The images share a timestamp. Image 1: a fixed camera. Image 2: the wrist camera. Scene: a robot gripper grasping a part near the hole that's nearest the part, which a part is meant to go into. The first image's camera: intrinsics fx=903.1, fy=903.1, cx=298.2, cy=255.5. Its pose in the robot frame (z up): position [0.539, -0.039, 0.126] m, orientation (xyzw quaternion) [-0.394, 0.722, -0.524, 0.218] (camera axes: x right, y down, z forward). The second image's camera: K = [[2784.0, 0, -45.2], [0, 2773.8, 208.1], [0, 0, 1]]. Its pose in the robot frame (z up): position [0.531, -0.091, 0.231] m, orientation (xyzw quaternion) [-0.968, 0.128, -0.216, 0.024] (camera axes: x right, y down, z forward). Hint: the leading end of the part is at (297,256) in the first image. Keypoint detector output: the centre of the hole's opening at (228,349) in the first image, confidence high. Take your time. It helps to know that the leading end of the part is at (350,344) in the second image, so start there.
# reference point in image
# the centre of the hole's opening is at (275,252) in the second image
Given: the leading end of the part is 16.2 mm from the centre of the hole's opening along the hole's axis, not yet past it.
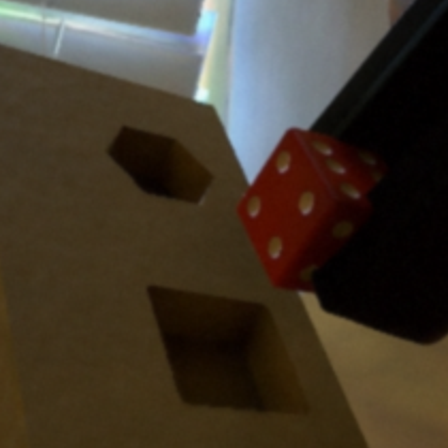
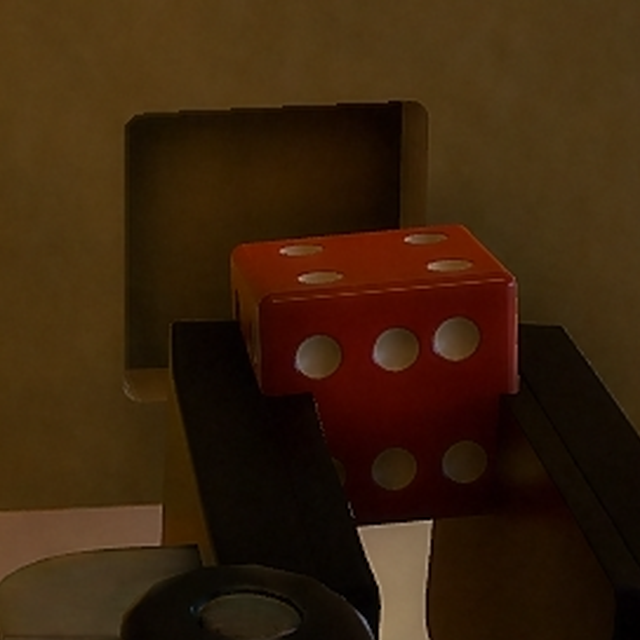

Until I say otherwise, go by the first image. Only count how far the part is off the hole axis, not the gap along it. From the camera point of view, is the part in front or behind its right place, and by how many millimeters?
Behind, 3 mm
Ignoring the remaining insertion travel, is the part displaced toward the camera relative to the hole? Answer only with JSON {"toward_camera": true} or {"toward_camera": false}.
{"toward_camera": false}
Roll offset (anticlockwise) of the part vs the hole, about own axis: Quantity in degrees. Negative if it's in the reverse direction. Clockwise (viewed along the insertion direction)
3
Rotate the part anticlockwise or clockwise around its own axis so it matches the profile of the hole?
clockwise
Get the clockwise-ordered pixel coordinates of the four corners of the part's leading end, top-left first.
(232,209), (318,224), (363,302), (272,292)
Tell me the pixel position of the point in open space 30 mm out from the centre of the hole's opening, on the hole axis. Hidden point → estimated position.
(345,182)
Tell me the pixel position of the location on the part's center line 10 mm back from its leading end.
(337,197)
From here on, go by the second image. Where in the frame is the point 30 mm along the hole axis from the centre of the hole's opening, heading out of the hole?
(359,366)
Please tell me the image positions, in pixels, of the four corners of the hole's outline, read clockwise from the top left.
(117,114), (427,100), (428,388), (124,403)
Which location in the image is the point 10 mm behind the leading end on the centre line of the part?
(383,384)
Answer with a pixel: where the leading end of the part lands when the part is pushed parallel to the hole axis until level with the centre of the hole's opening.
(305,285)
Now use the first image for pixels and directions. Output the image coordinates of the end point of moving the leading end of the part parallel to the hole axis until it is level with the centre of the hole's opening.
(239,339)
